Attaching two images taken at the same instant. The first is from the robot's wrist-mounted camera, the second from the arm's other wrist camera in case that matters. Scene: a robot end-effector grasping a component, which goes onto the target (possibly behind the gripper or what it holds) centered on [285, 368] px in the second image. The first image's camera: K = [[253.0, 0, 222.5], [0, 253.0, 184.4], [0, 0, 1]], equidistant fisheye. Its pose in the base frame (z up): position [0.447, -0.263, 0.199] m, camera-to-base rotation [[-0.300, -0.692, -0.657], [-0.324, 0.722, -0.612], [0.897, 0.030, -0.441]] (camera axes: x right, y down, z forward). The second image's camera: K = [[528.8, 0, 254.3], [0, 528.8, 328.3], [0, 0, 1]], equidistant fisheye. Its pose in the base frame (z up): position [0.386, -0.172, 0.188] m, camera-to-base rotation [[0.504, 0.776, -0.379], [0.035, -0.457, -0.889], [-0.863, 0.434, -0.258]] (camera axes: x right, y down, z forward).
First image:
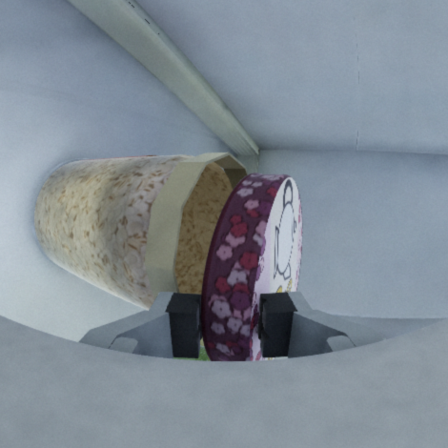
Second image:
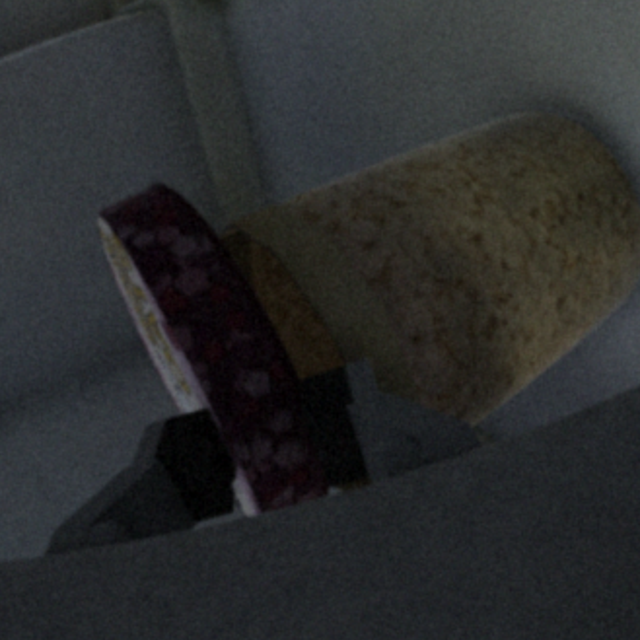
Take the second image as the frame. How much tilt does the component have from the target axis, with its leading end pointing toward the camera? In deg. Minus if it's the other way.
0
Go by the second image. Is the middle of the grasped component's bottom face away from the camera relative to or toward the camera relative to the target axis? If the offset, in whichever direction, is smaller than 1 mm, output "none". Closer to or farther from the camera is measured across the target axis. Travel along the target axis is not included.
toward
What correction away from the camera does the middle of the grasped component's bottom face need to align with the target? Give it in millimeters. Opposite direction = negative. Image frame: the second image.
6.2
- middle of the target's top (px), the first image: (227, 243)
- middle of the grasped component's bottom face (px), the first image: (251, 272)
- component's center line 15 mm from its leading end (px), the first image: (279, 276)
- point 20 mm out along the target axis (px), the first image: (263, 248)
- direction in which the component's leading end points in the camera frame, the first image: [-0.89, -0.02, 0.45]
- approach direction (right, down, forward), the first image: [-0.90, -0.03, 0.44]
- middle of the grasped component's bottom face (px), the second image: (228, 348)
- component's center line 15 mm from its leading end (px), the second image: (183, 372)
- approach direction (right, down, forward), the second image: [0.86, -0.43, 0.26]
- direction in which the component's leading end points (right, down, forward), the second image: [0.86, -0.45, 0.26]
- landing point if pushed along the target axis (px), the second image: (270, 327)
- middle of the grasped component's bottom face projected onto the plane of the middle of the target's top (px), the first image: (226, 268)
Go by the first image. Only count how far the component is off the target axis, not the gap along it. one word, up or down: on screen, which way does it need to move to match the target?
up
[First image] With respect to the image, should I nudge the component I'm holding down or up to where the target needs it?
up
